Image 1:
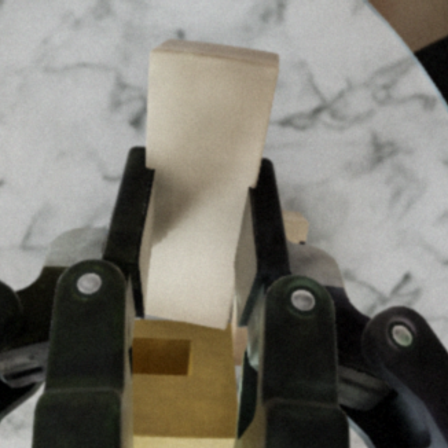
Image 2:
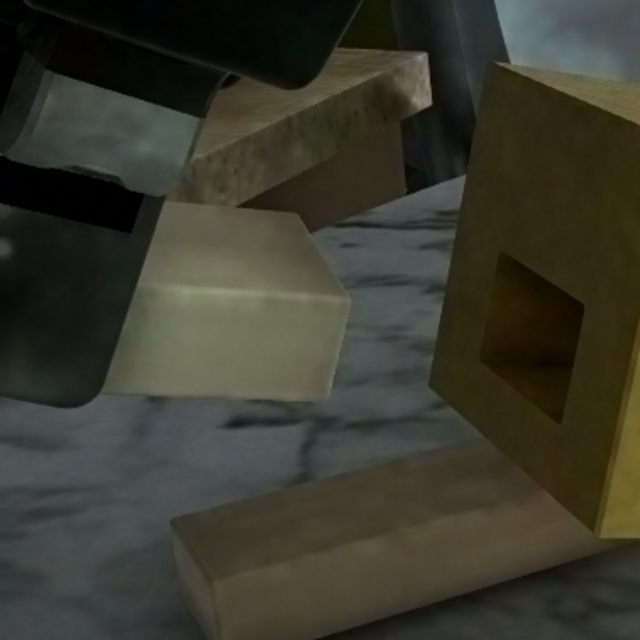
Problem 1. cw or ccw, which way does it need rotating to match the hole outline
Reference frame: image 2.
ccw
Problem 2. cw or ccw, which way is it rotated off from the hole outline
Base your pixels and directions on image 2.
cw
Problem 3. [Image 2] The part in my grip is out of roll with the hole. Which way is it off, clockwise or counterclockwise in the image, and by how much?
Clockwise, by 11°.
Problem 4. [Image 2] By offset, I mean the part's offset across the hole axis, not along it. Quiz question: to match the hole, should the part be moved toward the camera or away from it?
Toward it
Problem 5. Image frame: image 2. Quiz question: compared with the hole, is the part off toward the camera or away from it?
Away from it
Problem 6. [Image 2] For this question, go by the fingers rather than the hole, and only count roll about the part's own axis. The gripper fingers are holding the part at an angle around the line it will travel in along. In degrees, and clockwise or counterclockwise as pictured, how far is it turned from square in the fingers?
10 degrees, clockwise
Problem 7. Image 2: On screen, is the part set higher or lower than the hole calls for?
higher
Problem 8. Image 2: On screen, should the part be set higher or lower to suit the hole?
lower
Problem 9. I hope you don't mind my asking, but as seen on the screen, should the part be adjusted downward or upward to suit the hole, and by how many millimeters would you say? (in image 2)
Downward, 2 mm
